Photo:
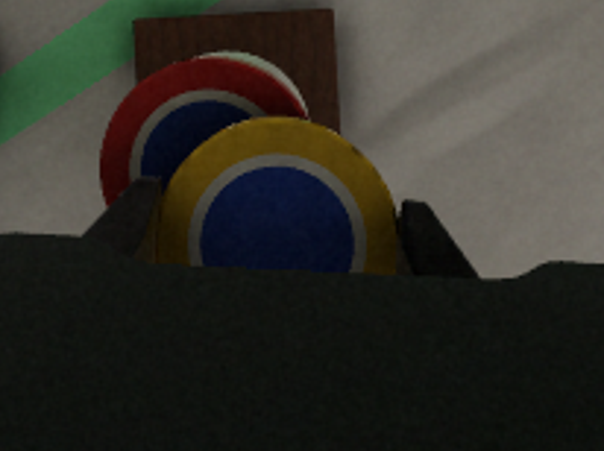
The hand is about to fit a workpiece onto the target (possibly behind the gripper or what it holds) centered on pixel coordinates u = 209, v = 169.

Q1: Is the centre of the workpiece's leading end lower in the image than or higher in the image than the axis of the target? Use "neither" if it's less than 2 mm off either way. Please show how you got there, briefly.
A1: Leading end at (276, 230), target at (209, 169)
Gap along the axis ≈ 3.7 mm
Pushed straight on, it lands at (276, 225)
Its miss has a component of 55.9 px toward the bottom of the picture
Scale that way ≈ 5.51 px/mm
Offset = 55.9 / 5.51 = 10.1 mm
Answer: Lower

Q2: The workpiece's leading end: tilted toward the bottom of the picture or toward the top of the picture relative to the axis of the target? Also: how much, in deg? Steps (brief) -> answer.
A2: Leading end at (276, 230)
10 mm back along its center line: (276, 240)
If it were straight, that would be at (276, 244)
The difference has a component of 4.2 px toward the top of the picture
At about 6.04 px/mm, that's 4.2 / 6.04 = 0.7 mm
Its tail end leans asin(0.7 / 10) = 4° that way, so its leading end points toward the bottom of the picture
Answer: 4° down
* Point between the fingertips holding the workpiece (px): (279, 214)
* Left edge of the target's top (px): (97, 168)
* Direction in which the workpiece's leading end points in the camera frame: [0.02, 0.07, 1.00]
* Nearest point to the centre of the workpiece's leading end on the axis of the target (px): (207, 172)
